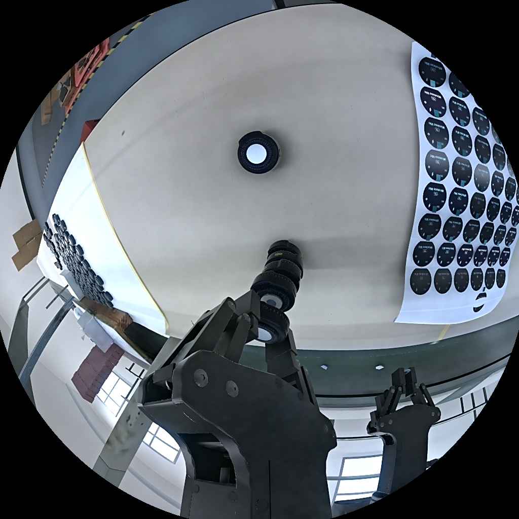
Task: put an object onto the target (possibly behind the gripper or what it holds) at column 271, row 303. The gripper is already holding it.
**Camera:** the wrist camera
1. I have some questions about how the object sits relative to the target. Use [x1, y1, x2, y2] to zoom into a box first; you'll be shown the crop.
[220, 270, 320, 370]
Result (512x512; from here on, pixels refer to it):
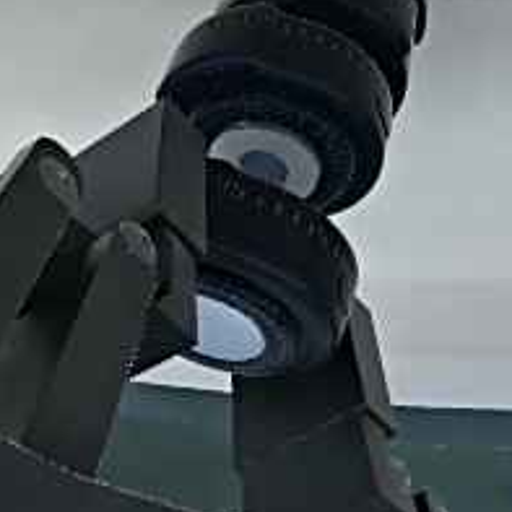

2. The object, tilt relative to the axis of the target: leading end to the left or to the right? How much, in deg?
4 deg right

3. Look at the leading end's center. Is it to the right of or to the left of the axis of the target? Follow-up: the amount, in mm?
0.3 mm left

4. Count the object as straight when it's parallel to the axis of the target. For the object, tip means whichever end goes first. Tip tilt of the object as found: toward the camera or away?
As found, the tip is tilted 4° toward the camera.

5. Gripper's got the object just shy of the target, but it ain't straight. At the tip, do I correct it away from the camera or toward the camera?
Away

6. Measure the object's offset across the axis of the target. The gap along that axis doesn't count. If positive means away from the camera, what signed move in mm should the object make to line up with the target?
-1.6 mm
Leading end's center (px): [237, 241]
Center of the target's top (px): [262, 169]
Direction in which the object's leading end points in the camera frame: [0.35, -0.58, 0.74]
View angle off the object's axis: 57 deg
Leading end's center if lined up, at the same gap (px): [241, 234]
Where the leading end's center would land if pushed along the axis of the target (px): [257, 177]
